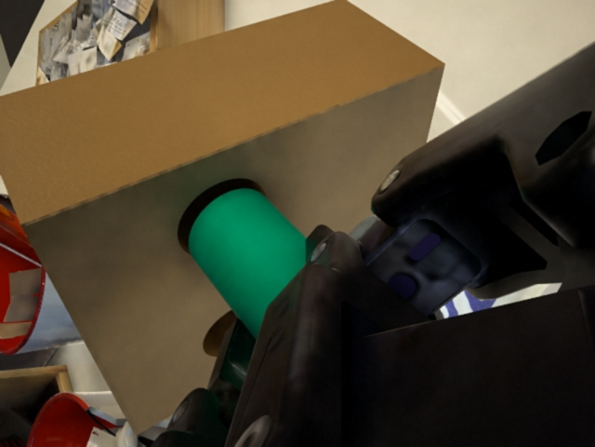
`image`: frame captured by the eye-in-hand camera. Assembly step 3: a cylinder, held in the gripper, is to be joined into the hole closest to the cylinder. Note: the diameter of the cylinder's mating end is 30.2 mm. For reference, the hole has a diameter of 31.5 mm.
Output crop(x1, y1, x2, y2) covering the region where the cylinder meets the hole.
crop(130, 130, 330, 330)
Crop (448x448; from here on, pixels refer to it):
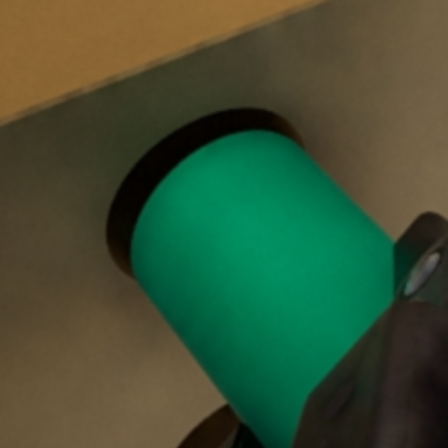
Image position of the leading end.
(223, 219)
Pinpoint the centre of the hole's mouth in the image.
(210, 200)
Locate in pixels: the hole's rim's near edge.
(163, 137)
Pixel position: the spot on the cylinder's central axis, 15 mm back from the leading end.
(280, 283)
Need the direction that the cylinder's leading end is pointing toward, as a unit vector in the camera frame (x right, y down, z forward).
[-0.59, -0.56, 0.58]
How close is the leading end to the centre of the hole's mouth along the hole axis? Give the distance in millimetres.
2.4 mm
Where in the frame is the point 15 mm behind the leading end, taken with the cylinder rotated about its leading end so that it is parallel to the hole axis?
(275, 289)
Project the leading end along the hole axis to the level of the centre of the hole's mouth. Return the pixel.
(215, 208)
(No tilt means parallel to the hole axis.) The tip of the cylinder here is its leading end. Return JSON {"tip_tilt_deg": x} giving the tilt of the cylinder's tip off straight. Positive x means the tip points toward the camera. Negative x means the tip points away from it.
{"tip_tilt_deg": -1.7}
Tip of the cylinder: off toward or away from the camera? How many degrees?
Away, 1.7°
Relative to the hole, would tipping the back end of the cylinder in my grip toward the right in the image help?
No
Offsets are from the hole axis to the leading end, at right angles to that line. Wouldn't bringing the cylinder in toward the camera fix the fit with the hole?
Yes
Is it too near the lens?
No
